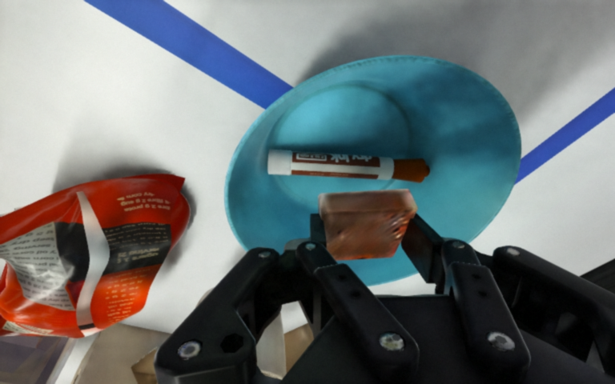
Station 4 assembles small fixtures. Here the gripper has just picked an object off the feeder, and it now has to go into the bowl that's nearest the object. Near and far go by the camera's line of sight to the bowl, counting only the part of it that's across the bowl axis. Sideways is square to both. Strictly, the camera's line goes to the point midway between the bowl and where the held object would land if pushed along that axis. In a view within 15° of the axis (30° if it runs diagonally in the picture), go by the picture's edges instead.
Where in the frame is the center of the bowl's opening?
(370, 208)

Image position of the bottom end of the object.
(359, 217)

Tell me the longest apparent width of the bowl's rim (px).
296

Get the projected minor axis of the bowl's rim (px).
212

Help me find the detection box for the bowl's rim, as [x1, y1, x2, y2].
[228, 62, 516, 286]

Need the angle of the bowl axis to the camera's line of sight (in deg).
46

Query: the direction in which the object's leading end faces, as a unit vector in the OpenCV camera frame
[-0.05, -0.67, 0.74]

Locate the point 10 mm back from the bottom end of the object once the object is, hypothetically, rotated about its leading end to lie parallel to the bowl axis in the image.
(363, 229)

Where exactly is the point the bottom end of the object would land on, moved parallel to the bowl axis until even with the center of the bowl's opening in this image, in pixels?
(357, 209)

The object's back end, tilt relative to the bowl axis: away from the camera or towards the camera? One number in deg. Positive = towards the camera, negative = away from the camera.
-1
